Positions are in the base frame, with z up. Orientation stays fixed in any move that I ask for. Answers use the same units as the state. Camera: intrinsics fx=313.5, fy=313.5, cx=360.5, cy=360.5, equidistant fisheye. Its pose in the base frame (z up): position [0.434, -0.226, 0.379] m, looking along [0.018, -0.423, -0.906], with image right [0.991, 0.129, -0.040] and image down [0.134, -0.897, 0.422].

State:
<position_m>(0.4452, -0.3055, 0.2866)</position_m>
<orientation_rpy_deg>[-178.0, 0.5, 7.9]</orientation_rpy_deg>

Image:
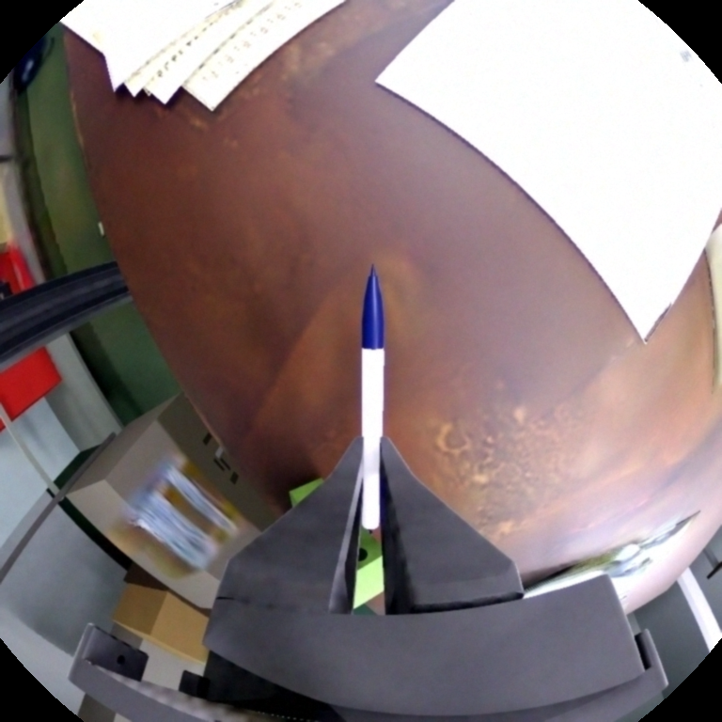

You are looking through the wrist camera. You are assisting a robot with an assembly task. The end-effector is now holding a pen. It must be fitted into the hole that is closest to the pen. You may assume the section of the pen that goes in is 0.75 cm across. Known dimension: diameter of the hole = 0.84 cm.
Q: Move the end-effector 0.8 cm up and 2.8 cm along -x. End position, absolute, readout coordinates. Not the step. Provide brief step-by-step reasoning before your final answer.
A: Now at (0.4452, -0.3055, 0.2866)
Move by (-0.0280, 0.0000, 0.0080)
x: 0.4452 - 0.0280 = 0.4172
y: -0.3055 + 0.0000 = -0.3055
z: 0.2866 + 0.0080 = 0.2946
Final answer: (0.4172, -0.3055, 0.2946)

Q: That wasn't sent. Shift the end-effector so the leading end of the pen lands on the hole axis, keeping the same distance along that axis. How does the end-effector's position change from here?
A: (-0.0052, -0.0007, -0.0001)
